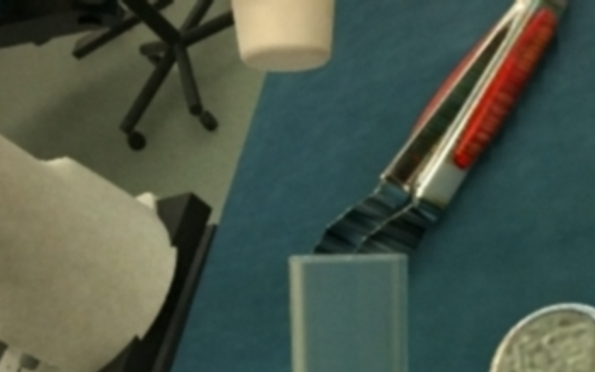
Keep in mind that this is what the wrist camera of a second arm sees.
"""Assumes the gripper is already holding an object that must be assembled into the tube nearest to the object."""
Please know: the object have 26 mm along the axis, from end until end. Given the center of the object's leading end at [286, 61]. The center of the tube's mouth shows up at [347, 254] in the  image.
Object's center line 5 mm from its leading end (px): [284, 30]
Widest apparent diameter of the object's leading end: 90 px
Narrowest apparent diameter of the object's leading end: 22 px
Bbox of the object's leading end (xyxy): [240, 49, 331, 72]
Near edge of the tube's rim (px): [349, 254]
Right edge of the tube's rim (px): [400, 253]
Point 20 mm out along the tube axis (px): [345, 136]
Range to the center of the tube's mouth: 14.3 cm
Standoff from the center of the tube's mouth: 32.3 mm
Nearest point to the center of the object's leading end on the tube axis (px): [344, 60]
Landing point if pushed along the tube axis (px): [292, 255]
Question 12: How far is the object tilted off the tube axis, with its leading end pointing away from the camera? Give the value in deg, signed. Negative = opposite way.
-1
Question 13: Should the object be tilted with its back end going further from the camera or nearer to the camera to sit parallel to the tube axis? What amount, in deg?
Nearer, 1°
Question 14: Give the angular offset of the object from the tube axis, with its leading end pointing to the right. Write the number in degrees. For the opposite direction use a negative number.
1
